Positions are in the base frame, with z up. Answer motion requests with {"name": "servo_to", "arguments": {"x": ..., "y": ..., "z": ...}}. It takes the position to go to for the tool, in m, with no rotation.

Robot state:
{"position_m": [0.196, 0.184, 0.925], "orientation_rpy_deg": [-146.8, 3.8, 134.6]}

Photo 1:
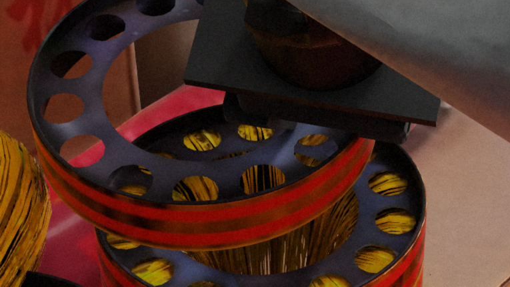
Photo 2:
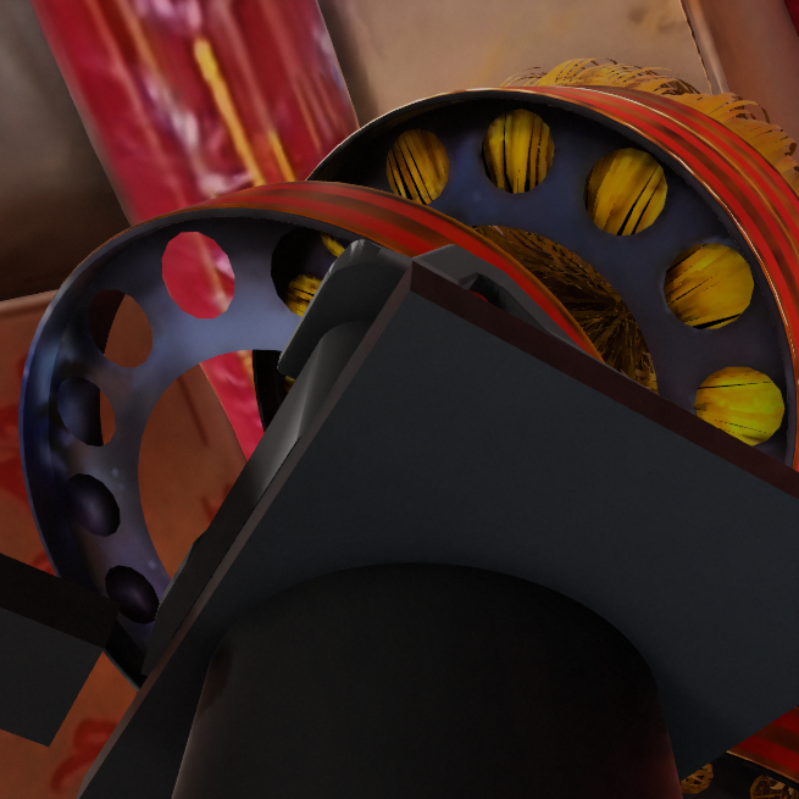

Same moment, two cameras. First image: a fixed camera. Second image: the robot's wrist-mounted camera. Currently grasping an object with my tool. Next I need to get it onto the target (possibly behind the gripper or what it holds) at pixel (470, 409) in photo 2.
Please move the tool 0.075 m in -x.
{"name": "servo_to", "arguments": {"x": 0.121, "y": 0.184, "z": 0.925}}

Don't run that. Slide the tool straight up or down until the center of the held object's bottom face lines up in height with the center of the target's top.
{"name": "servo_to", "arguments": {"x": 0.196, "y": 0.184, "z": 0.889}}
